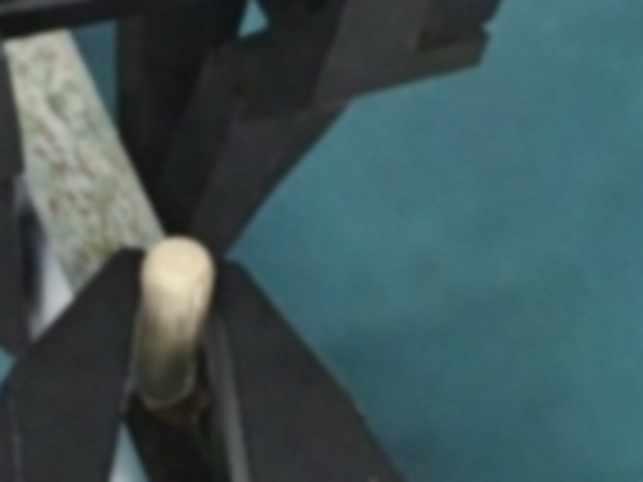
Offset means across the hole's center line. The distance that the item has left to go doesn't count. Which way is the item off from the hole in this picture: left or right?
left

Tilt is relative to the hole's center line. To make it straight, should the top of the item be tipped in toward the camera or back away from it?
It should be tipped 6 degrees in toward the camera.

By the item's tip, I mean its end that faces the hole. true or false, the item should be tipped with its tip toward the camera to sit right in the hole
false
